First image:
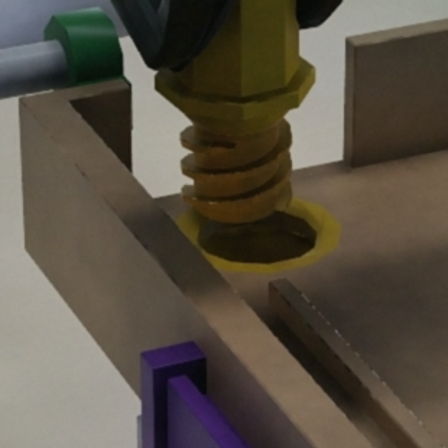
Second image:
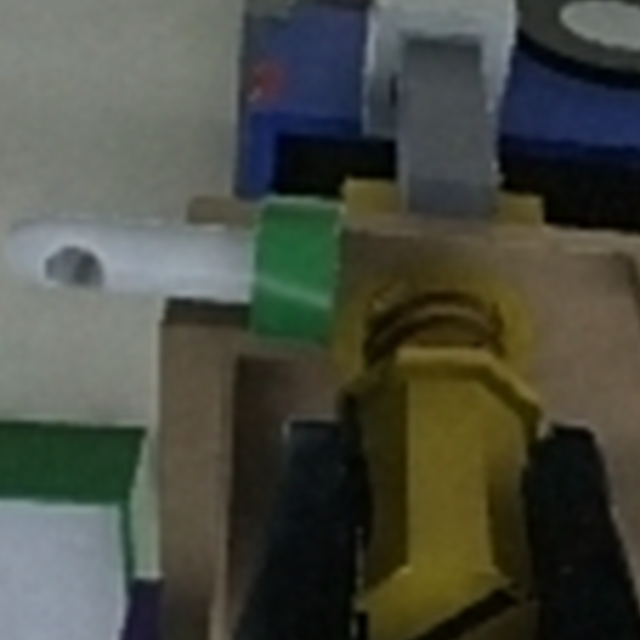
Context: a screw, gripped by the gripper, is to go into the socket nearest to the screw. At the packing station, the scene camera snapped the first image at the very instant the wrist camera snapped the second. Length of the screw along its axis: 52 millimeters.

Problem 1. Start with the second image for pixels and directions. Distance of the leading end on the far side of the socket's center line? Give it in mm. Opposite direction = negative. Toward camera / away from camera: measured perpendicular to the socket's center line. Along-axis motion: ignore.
-6

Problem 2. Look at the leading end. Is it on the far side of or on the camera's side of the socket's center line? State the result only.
camera's side

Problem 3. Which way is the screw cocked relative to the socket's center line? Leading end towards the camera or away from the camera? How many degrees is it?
away, 1°

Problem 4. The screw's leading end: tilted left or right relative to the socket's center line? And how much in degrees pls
0°
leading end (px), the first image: (236, 204)
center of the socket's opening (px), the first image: (257, 231)
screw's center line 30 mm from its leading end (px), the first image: (234, 36)
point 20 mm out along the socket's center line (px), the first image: (257, 121)
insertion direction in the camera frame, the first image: [0.01, 0.87, 0.49]
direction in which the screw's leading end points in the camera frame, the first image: [0.02, 0.88, 0.48]
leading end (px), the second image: (433, 318)
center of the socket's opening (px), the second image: (433, 345)
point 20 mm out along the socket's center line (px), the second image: (437, 444)
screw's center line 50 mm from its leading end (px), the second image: (444, 615)
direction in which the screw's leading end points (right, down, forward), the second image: [0.01, -0.58, 0.81]
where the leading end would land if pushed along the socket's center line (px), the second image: (432, 308)
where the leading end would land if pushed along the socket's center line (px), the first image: (236, 216)

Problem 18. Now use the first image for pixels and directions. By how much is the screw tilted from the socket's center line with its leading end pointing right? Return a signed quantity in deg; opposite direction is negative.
1
